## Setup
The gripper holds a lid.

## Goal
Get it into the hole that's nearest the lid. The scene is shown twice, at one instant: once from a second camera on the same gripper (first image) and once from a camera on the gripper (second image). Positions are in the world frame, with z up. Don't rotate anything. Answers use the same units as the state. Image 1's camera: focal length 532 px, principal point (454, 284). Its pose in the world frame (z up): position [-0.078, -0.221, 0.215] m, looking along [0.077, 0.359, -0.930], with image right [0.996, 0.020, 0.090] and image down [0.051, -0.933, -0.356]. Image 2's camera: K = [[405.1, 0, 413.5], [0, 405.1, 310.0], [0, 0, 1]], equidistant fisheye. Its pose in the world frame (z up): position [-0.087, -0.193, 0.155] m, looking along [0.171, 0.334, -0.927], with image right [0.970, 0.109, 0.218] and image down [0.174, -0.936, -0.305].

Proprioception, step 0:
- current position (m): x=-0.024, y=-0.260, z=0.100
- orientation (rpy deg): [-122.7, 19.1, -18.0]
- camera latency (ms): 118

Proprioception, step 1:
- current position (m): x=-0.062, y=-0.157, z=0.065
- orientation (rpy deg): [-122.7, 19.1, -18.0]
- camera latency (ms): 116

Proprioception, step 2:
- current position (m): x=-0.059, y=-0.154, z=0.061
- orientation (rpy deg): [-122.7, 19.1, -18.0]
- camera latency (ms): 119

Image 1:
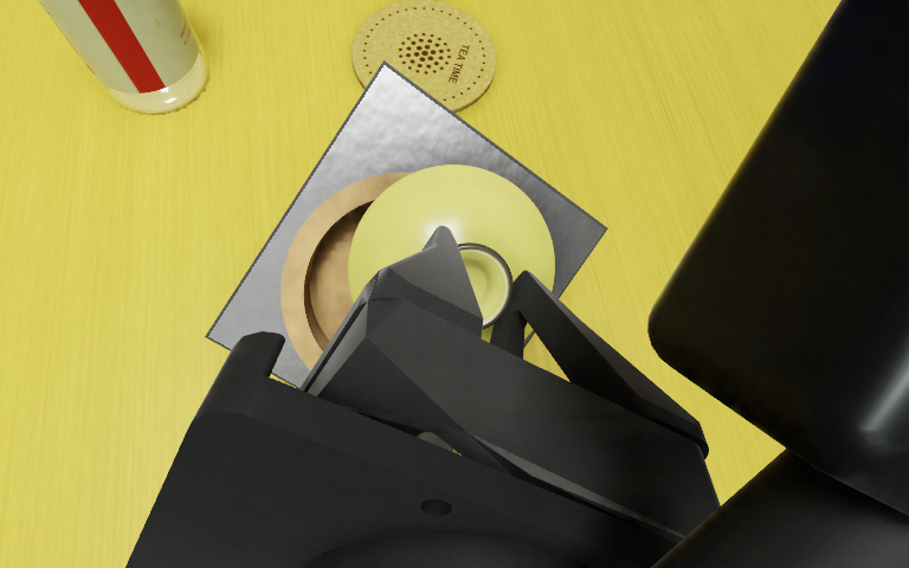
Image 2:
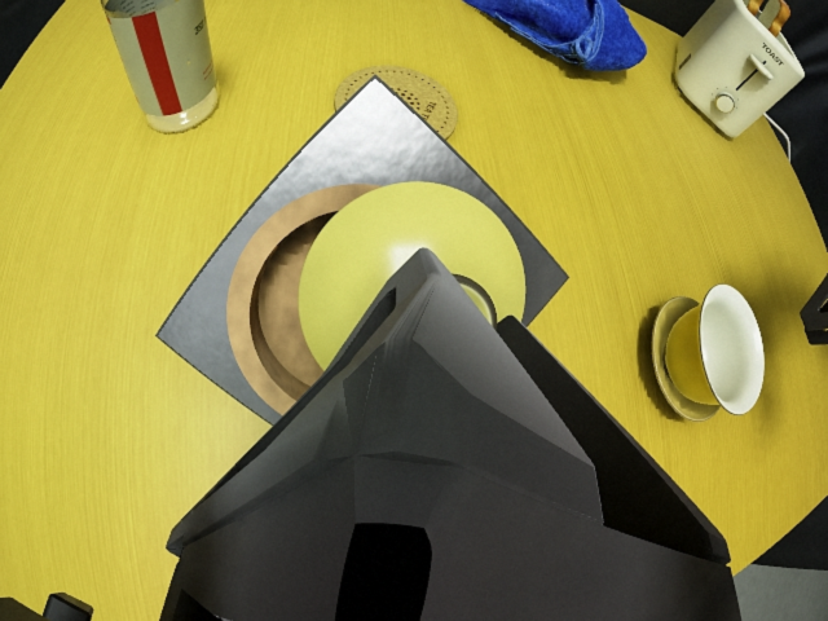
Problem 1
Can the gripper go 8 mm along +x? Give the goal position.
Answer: x=-0.051, y=-0.154, z=0.061

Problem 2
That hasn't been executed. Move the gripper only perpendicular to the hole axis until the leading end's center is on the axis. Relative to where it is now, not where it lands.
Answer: x=-0.016, y=-0.011, z=-0.005

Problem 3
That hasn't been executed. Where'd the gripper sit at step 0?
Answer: x=-0.024, y=-0.260, z=0.100
